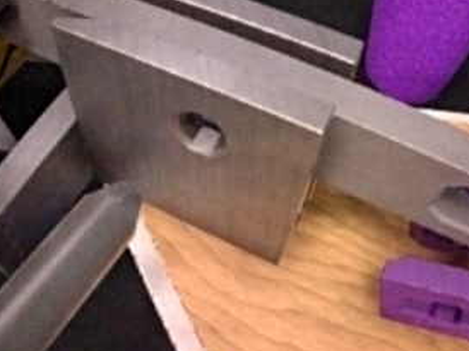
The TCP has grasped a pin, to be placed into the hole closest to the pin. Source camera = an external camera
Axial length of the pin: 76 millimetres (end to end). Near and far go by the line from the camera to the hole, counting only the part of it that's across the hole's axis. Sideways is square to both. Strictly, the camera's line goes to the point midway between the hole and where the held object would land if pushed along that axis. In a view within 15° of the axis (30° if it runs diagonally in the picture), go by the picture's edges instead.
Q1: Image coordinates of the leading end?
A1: (129, 192)

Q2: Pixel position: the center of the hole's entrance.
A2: (200, 134)

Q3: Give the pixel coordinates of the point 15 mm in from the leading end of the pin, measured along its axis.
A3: (65, 268)

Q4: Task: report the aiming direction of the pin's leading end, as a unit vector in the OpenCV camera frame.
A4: [0.46, -0.57, 0.68]

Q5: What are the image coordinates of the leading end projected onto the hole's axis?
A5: (140, 223)

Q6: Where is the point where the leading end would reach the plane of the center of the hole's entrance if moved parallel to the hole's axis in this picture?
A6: (196, 98)

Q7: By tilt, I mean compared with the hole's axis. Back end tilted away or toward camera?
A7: toward

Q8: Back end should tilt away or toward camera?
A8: away

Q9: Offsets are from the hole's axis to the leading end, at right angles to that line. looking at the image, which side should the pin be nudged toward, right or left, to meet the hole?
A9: right

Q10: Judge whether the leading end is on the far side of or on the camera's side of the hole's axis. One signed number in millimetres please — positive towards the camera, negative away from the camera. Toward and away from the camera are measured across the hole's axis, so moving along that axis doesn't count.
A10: 8

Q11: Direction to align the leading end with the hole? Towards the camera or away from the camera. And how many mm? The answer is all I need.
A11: 8 mm away

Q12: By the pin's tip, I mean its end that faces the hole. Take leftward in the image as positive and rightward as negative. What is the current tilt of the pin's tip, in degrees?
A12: -4°
